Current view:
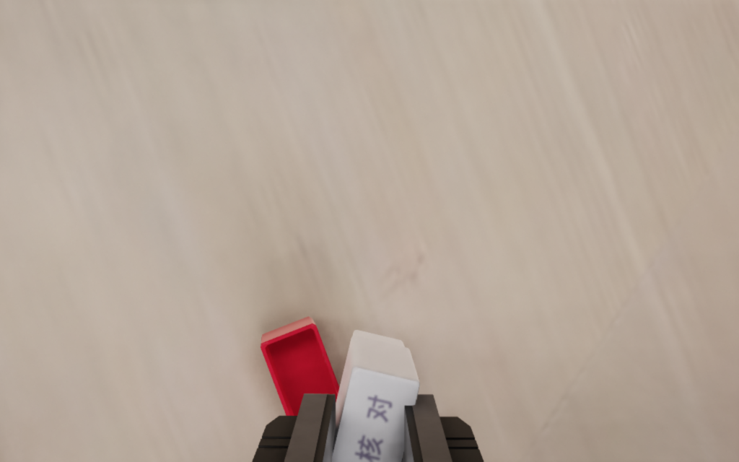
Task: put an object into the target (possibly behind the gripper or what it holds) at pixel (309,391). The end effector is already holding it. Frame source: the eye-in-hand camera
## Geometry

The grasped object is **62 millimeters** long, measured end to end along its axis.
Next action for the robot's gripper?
Swing the object's rear end 7° right, pivoting on its leading end. Twist it 34° counterclockwise, as seen from its rear end. Shift the object 16.3 mm left. Then slide it straight in.
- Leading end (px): (365, 392)
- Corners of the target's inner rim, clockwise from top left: (263, 346), (313, 326), (354, 436), (305, 456)
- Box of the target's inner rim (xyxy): [263, 326, 354, 456]
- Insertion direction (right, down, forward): [-0.14, 0.02, 0.99]
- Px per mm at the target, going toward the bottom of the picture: 3.4

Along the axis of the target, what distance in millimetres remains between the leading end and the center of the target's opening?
Hard to tell when looking along the axis: roughly 0 to 15 mm. A side view would help.
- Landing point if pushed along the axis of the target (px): (363, 389)
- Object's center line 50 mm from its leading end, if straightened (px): (395, 438)
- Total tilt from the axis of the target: 7°
